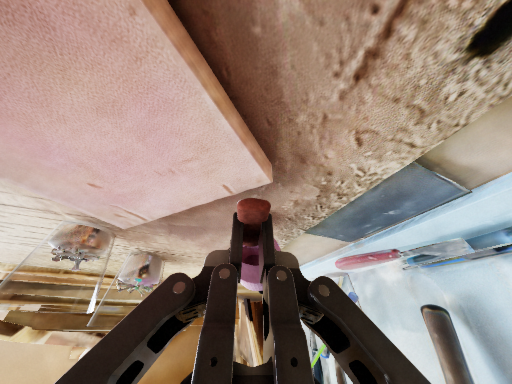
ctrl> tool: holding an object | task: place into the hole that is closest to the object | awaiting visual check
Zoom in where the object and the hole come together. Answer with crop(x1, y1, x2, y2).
crop(200, 180, 310, 290)
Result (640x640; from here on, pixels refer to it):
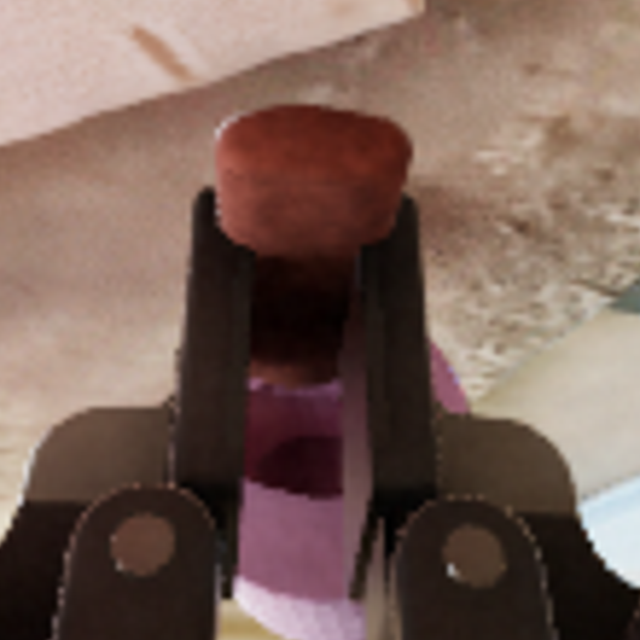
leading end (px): [292, 348]
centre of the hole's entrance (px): [321, 434]
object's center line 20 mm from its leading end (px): [302, 256]
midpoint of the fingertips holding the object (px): [300, 241]
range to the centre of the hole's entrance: 14.3 cm
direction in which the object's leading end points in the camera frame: [-0.08, 0.70, 0.71]
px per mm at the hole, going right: 7.9
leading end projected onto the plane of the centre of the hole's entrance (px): [297, 370]
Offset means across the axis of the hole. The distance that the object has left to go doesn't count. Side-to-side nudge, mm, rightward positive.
1.3 mm
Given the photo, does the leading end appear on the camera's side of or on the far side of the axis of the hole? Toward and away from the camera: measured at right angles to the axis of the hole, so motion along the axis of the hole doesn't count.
far side
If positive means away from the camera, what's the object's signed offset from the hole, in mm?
+9.0 mm
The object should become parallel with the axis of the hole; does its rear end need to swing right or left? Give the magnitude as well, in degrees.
10 degrees left
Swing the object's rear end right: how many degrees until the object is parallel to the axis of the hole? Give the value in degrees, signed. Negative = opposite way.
-10
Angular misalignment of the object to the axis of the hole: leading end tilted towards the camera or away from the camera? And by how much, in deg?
6 degrees towards
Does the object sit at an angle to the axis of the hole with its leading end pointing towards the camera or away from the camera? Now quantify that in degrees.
6 degrees towards
